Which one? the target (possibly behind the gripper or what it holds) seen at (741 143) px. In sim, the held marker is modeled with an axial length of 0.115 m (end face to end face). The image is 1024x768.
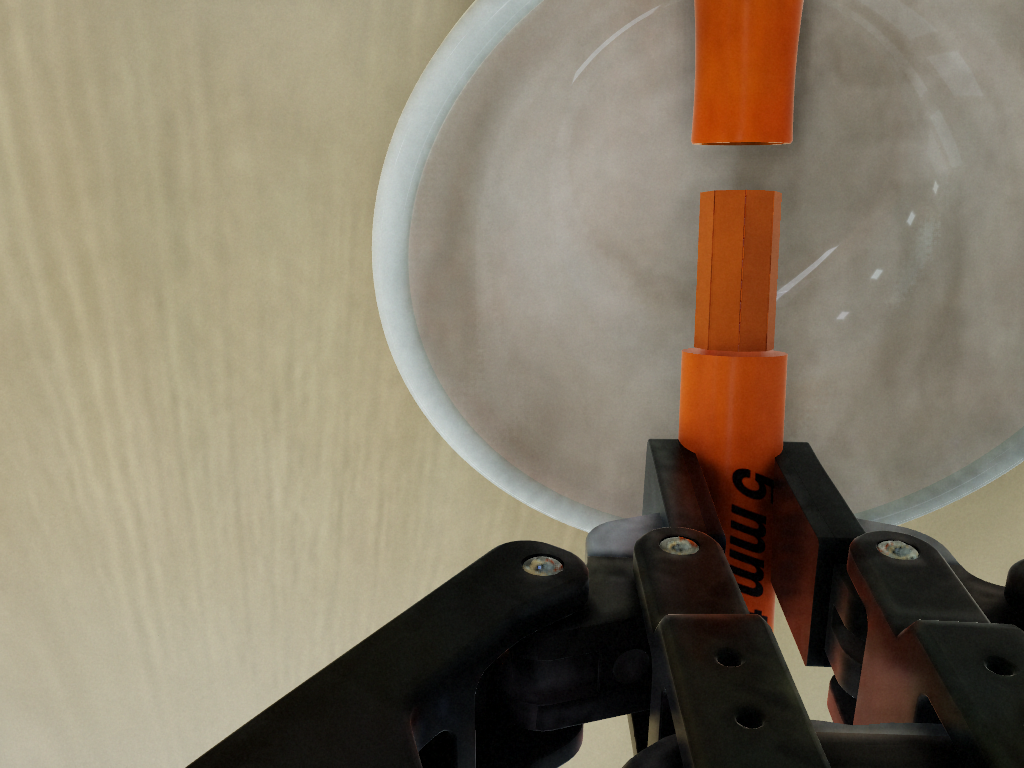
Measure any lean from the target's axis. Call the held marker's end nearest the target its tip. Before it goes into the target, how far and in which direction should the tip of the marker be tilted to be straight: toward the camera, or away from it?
5.1° toward the camera
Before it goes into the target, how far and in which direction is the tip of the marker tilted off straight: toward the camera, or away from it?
5.1° away from the camera
